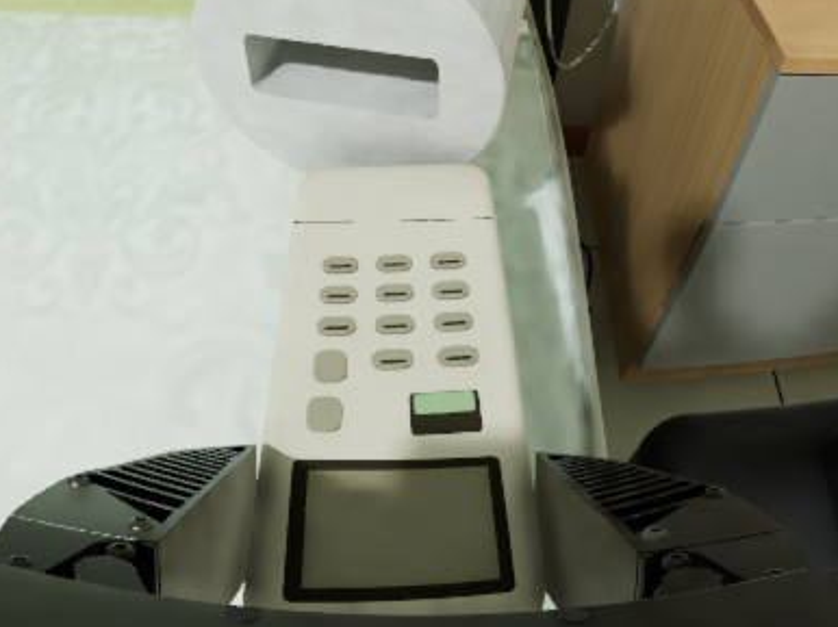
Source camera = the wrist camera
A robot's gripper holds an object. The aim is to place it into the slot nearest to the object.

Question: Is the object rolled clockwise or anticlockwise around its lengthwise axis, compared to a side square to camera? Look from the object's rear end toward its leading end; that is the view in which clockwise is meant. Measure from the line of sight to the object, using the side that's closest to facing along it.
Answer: anticlockwise
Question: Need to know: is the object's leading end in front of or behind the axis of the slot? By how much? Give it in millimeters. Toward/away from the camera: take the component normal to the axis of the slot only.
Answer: behind, 27.8 mm
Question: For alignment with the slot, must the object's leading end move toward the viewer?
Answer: yes
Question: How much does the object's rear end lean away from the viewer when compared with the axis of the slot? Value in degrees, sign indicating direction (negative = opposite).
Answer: -12
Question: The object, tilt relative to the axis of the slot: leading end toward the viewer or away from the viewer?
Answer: away
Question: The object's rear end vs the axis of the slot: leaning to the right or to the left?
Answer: right
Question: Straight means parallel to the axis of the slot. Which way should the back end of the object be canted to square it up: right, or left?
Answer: It should be canted left.
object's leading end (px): (394, 187)
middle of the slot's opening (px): (339, 77)
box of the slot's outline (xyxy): [242, 33, 439, 121]
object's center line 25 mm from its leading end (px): (394, 243)
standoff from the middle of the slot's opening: 7.4 mm
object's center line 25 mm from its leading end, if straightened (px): (372, 250)
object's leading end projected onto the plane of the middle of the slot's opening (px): (400, 170)
